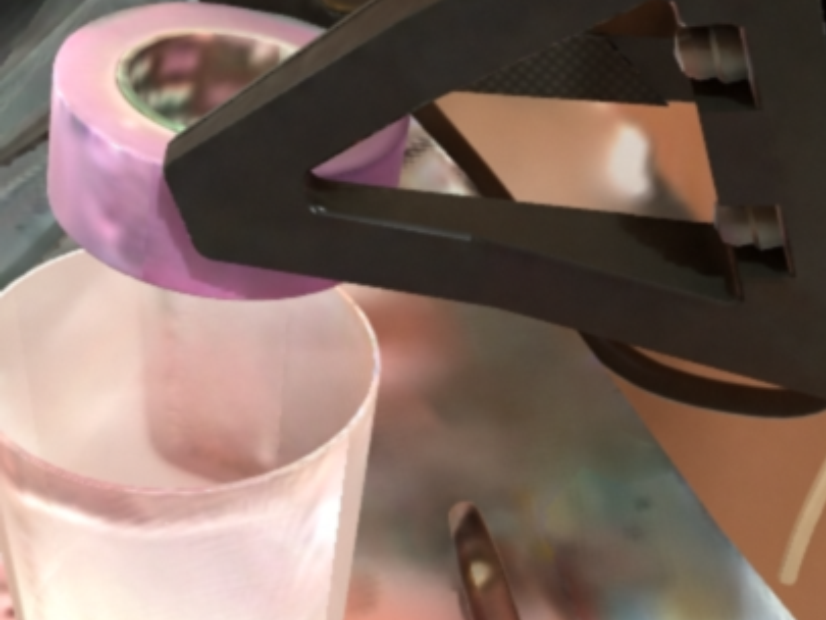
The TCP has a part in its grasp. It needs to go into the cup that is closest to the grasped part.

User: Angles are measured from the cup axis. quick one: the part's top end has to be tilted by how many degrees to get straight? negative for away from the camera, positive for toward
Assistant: +2°

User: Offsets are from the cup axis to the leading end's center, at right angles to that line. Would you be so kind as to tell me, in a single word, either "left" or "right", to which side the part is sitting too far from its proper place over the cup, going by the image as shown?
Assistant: right

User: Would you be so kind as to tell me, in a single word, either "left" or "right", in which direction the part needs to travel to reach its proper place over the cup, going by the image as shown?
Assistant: left

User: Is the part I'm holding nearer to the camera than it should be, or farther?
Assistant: It's nearer than it should be.

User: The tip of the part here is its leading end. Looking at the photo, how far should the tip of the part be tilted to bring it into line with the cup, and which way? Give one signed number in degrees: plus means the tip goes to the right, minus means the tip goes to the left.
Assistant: 6°

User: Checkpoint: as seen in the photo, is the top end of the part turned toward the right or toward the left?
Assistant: right

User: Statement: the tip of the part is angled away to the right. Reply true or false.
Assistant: false
